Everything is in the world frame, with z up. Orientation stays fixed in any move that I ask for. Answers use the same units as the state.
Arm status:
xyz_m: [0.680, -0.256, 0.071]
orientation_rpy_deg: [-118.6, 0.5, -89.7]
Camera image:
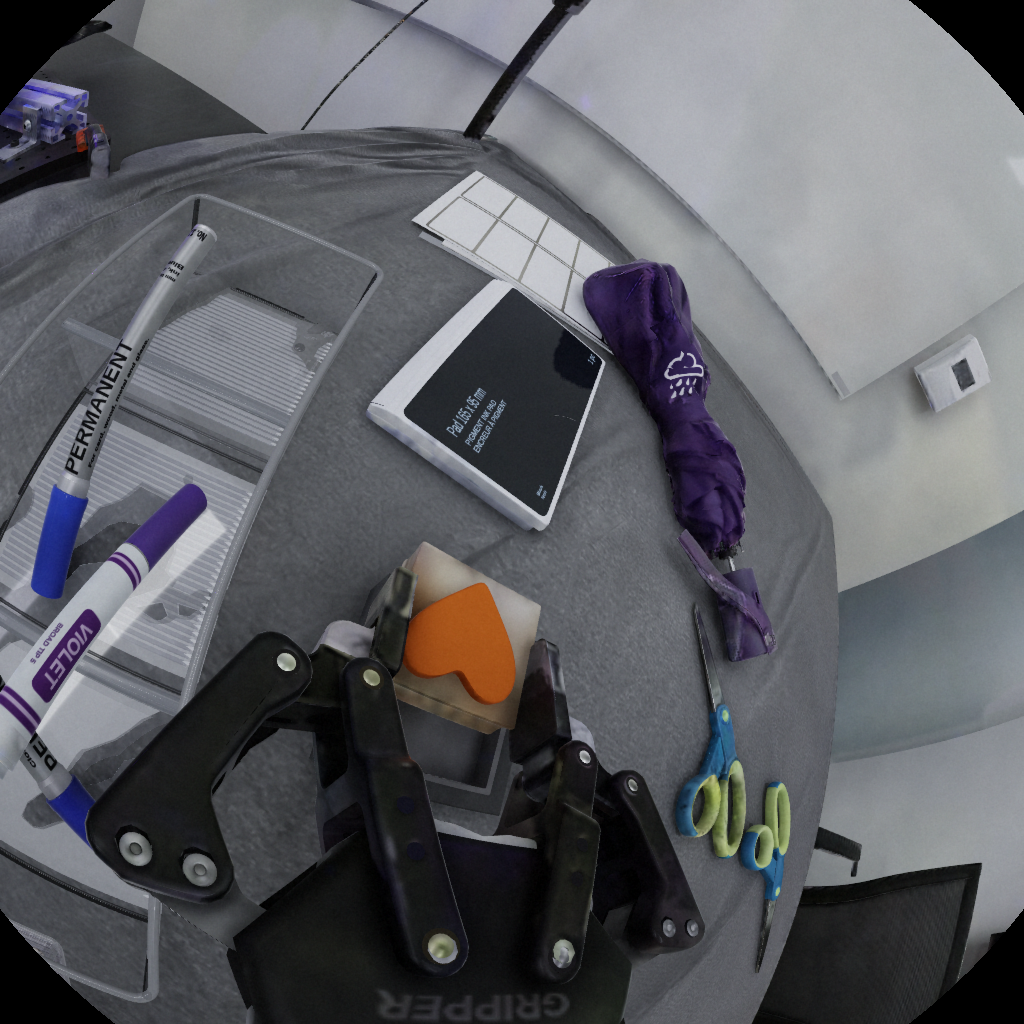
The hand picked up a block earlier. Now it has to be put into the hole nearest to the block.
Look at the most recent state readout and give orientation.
[-118.6, 0.5, -89.7]
